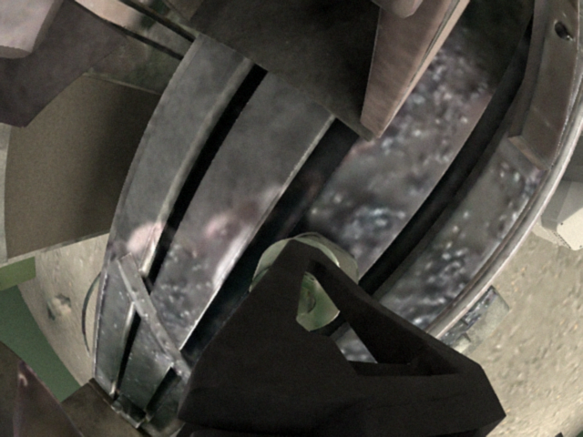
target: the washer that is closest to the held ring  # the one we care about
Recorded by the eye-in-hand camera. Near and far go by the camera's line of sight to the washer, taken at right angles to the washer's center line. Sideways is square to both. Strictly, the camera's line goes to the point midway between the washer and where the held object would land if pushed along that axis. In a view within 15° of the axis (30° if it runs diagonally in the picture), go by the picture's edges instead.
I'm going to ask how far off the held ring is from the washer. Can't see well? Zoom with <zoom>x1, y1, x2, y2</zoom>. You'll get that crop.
<zoom>210, 160, 390, 340</zoom>
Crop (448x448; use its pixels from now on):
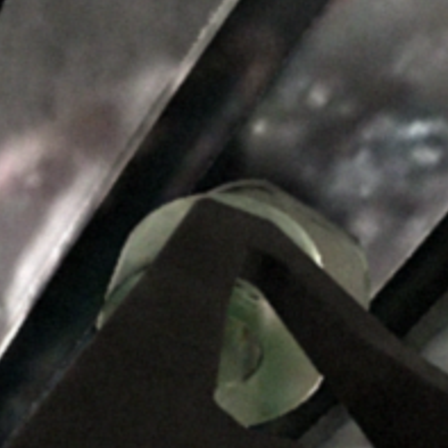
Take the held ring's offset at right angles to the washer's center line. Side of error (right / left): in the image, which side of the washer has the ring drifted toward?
Left
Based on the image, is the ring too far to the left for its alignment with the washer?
Yes
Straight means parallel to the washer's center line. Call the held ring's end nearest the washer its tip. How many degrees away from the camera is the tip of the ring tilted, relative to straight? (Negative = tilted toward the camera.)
-8°
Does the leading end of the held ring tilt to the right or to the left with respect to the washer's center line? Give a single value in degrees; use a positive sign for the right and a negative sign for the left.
-14
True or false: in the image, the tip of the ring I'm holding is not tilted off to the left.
False
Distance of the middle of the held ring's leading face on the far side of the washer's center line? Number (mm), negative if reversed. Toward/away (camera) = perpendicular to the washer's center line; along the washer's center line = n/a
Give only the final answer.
-2.0
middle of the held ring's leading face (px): (220, 282)
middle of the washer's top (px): (259, 292)
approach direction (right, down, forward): [0.26, -0.18, 0.95]
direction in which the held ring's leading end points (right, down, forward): [0.09, -0.40, 0.91]
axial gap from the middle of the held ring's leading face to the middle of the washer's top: 8.5 mm
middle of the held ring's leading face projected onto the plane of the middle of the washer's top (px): (230, 267)
